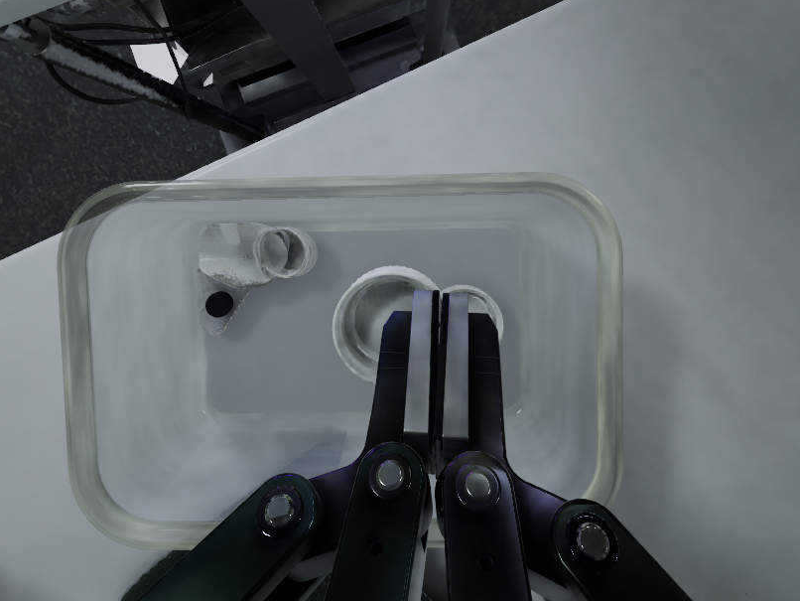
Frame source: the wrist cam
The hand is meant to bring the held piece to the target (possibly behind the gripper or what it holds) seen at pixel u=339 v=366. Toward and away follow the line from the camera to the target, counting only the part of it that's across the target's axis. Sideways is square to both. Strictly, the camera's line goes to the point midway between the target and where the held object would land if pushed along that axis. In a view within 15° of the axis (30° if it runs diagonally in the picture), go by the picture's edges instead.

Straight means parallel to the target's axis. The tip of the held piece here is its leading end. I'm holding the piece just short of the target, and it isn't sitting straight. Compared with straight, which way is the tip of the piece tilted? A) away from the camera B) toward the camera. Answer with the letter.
B
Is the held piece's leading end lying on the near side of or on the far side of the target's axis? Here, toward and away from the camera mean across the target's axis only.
near side
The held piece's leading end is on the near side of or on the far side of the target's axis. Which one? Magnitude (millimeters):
21.7 mm to the near side
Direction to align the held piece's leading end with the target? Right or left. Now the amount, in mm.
10.0 mm left
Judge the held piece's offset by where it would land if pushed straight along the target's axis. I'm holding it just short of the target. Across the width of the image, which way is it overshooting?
To the right.
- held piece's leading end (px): (394, 318)
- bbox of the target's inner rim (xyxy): [62, 181, 613, 541]
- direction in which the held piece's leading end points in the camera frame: [0.03, -0.12, 0.99]
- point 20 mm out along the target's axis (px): (325, 394)
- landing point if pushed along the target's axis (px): (395, 313)
